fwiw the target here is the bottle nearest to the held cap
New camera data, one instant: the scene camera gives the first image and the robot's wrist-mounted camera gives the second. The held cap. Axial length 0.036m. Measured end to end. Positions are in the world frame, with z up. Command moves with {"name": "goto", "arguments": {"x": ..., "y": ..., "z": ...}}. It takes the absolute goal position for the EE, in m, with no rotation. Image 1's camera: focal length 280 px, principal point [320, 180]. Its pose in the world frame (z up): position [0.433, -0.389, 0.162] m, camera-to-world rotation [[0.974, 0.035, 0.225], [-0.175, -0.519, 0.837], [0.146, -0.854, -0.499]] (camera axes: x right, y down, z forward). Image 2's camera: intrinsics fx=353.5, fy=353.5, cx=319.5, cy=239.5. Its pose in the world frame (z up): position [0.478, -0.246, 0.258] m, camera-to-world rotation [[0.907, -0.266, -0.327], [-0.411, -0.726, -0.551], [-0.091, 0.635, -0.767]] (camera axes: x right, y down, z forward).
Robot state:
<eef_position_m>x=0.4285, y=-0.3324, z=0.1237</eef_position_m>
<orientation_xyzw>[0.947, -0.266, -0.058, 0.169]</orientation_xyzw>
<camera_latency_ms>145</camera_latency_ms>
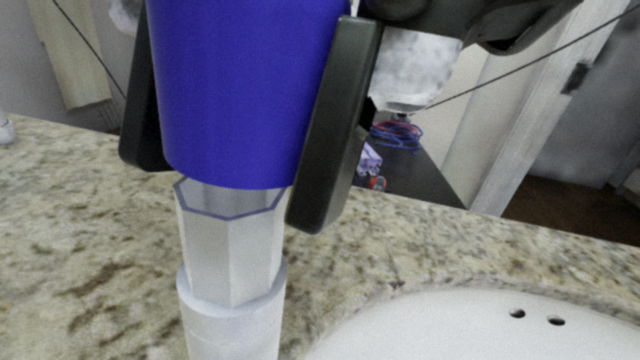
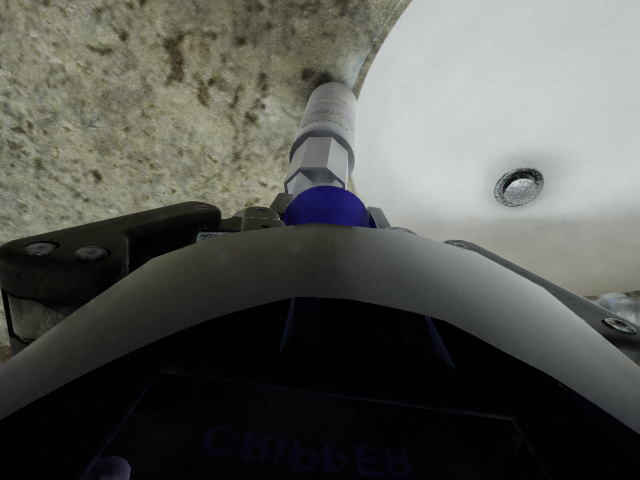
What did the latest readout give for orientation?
[0.947, -0.266, -0.058, 0.169]
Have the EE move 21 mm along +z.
{"name": "goto", "arguments": {"x": 0.4285, "y": -0.3324, "z": 0.1447}}
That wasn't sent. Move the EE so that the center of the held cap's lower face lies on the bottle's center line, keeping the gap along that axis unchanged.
{"name": "goto", "arguments": {"x": 0.4237, "y": -0.3259, "z": 0.1237}}
